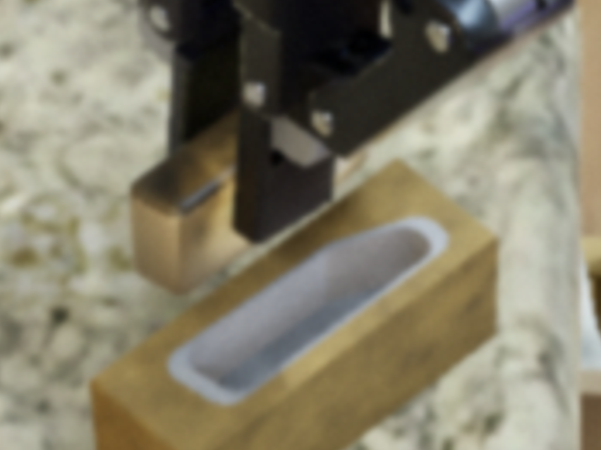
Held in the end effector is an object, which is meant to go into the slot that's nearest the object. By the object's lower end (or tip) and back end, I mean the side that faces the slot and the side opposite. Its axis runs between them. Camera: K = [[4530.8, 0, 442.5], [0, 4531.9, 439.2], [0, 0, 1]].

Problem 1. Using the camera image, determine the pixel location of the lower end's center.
x=251, y=215
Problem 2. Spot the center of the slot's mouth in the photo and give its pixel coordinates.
x=309, y=301
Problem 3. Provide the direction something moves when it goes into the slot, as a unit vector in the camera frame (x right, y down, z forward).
[-0.01, 0.60, 0.80]
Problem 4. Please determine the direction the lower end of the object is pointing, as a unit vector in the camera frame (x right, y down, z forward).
[0.00, 0.59, 0.80]
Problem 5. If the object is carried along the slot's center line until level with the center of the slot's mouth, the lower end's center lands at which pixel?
x=252, y=221
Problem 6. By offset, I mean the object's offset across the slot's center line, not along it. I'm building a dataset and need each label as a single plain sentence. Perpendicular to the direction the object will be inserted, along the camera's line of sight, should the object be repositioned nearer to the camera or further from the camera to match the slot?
It should be repositioned nearer to the camera.
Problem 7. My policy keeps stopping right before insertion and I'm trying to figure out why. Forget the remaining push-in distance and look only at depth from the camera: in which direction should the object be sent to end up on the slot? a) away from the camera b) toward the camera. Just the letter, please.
b
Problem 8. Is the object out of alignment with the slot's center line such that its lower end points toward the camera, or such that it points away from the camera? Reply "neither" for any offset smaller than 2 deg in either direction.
neither
